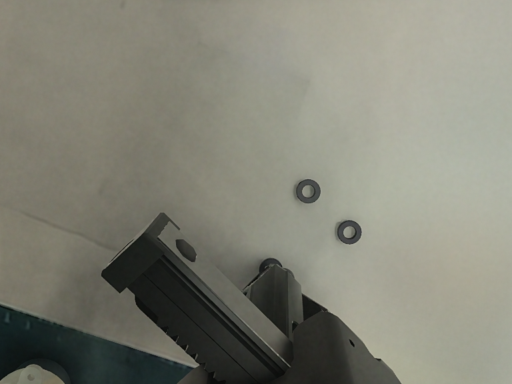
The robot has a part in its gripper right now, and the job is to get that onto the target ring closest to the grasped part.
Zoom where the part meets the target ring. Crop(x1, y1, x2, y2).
crop(210, 220, 310, 320)
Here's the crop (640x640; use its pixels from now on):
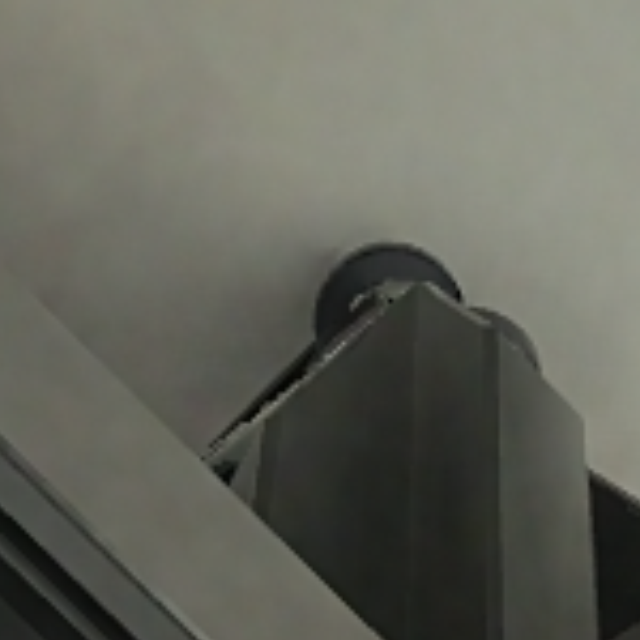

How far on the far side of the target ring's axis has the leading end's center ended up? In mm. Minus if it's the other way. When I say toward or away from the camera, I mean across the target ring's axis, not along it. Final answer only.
+4

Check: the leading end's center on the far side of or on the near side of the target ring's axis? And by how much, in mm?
4 mm to the far side

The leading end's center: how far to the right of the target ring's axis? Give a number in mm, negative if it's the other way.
+4

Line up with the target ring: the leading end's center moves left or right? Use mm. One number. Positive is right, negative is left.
-4

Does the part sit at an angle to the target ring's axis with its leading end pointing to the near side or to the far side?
near side

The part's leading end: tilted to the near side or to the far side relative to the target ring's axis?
near side

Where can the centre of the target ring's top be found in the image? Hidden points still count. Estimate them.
(390, 323)

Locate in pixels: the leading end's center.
(465, 373)

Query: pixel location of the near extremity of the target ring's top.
(373, 249)

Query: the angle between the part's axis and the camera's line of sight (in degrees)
29

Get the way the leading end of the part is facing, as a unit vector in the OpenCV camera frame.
[0.07, -0.30, 0.95]

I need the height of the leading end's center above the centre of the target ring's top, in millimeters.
1

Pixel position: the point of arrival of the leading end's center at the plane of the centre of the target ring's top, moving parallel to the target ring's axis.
(463, 367)

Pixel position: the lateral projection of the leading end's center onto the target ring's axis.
(391, 329)
